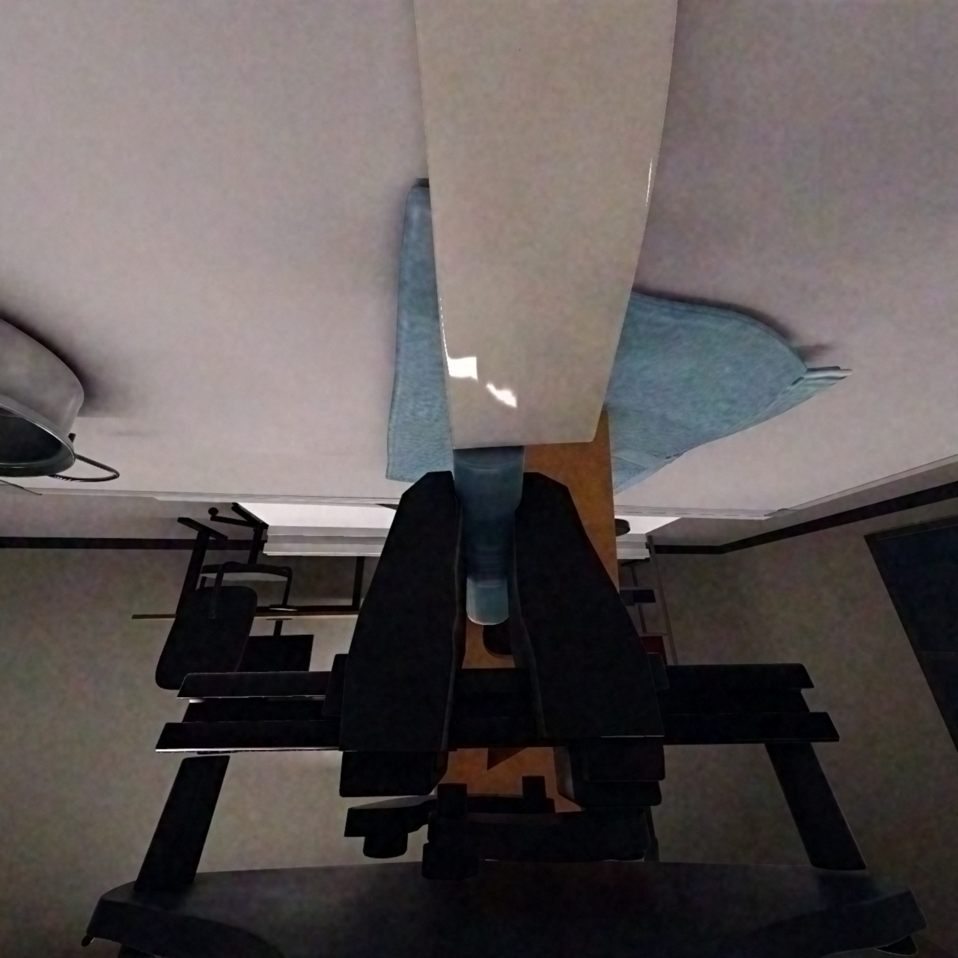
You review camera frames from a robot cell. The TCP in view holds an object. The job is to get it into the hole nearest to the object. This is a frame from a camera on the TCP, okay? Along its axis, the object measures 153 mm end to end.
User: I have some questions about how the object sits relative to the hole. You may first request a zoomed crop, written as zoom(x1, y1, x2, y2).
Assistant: zoom(350, 500, 570, 720)
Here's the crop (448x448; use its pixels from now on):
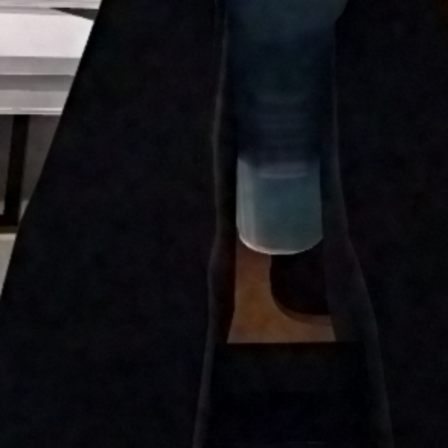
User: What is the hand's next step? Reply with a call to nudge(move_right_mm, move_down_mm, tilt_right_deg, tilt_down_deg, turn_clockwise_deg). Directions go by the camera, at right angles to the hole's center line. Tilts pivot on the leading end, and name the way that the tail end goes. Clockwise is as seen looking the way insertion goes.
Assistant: nudge(6.0, 2.4, 0, 26, 0)
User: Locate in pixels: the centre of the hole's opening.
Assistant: (320, 267)
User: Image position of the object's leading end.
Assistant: (281, 250)
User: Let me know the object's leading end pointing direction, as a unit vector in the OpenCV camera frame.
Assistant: [0.02, 0.75, 0.66]
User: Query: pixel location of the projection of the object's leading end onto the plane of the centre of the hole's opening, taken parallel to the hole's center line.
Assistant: (281, 251)
